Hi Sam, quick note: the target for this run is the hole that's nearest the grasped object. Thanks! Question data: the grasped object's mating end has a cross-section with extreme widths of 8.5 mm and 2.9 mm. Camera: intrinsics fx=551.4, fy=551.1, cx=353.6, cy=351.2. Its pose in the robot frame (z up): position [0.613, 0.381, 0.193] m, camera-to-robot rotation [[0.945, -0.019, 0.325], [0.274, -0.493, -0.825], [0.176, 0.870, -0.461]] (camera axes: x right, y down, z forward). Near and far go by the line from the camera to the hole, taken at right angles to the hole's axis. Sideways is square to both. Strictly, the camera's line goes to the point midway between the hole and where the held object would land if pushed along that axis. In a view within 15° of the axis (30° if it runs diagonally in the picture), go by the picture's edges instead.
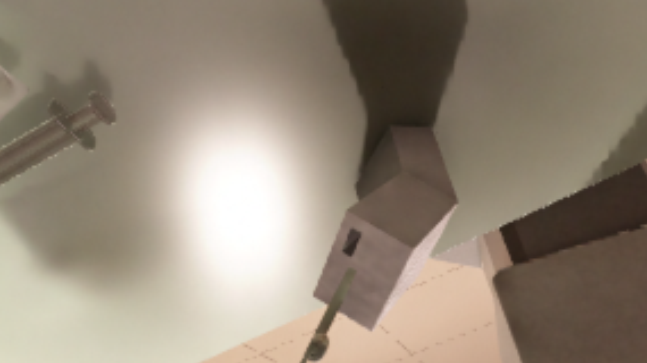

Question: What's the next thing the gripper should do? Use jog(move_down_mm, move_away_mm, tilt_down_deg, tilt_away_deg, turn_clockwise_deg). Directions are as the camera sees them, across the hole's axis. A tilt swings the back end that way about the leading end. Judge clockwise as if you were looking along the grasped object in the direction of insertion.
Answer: jog(-7.2, 2.5, -10, 5, -1)
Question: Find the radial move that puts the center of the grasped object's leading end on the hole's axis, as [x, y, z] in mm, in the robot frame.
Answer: [-5.7, -0.1, -5.1]
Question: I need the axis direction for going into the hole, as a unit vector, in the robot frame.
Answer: [0.64, -0.30, -0.71]
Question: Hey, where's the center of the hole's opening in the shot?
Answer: (351, 242)
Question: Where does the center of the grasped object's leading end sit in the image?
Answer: (351, 273)
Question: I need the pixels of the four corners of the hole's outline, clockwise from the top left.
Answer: (351, 227), (362, 233), (351, 257), (341, 251)
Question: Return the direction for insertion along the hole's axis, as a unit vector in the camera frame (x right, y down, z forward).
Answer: [0.40, -0.48, 0.78]
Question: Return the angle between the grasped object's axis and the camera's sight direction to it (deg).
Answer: 30
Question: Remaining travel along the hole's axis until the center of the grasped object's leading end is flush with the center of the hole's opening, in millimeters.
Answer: 16.1 mm
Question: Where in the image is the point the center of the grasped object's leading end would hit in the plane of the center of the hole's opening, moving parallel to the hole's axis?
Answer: (370, 255)
